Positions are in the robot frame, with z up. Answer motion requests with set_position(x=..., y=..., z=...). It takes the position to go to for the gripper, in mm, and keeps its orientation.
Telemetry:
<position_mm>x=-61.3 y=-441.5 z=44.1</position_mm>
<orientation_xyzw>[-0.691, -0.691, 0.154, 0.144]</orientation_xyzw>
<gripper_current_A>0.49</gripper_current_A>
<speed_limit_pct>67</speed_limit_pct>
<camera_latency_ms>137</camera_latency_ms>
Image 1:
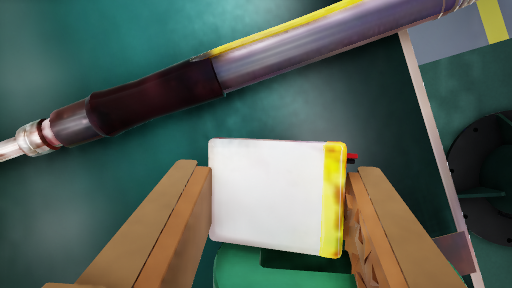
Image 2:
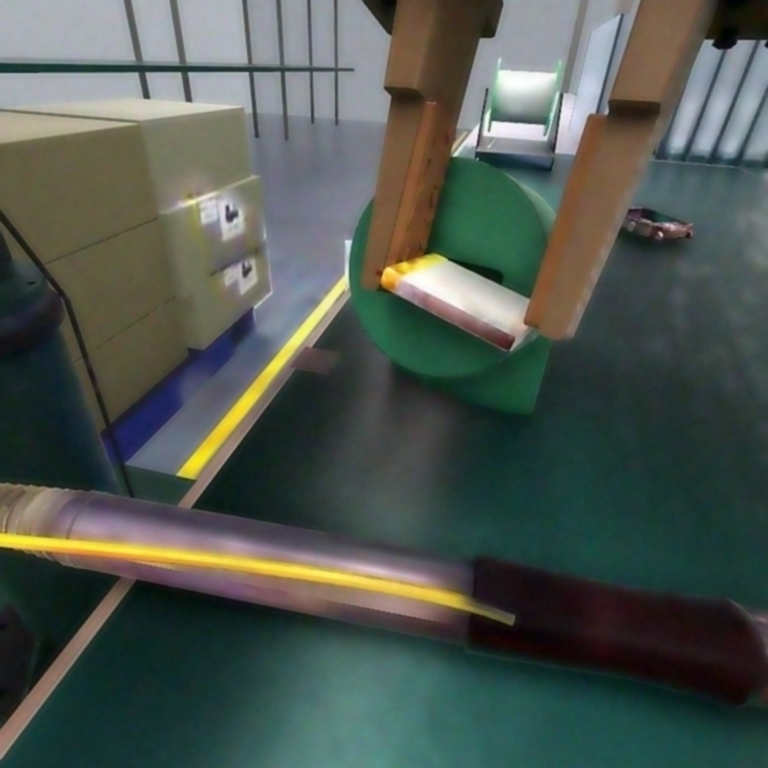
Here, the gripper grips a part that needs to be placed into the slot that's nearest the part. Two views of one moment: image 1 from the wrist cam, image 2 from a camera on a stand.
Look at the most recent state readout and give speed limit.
67%
